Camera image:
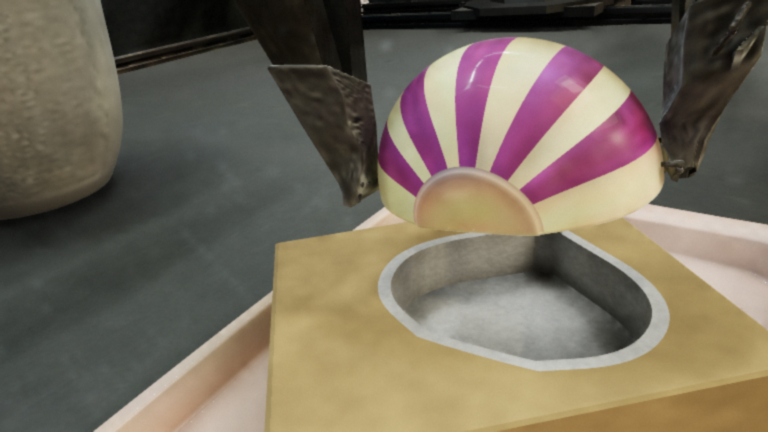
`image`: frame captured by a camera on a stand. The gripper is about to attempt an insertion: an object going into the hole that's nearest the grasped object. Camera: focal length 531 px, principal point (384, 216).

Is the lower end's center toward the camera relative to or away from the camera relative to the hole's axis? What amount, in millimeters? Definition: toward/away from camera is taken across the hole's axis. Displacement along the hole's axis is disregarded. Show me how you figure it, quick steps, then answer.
Lower end at (511, 185), hole at (512, 285)
Gap along the axis ≈ 25.5 mm
Pushed straight in, it lands at (511, 286)
Its miss has a component of 0.7 px toward the camera
Scale that way ≈ 2.47 px/mm
Offset = 0.7 / 2.47 = 0.3 mm
Answer: Toward, 0.3 mm

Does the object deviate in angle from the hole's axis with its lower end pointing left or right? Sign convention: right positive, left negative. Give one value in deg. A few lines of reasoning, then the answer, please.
Lower end at (511, 185)
30 mm back along its center line: (493, 39)
If it were straight, that would be at (512, 36)
The difference has a component of 19.3 px left
At about 5.56 px/mm, that's 19.3 / 5.56 = 3.5 mm
Its rear end leans asin(3.5 / 30) = 7° that way, so its lower end points right
Answer: 7

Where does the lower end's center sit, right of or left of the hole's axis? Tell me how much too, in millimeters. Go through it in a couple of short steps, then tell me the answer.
Lower end at (511, 185), hole at (512, 285)
Gap along the axis ≈ 25.5 mm
Pushed straight in, it lands at (511, 286)
Its miss has a component of 1.6 px left
Scale that way ≈ 4.46 px/mm
Offset = 1.6 / 4.46 = 0.4 mm
Answer: Left, 0.4 mm
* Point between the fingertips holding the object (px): (506, 195)
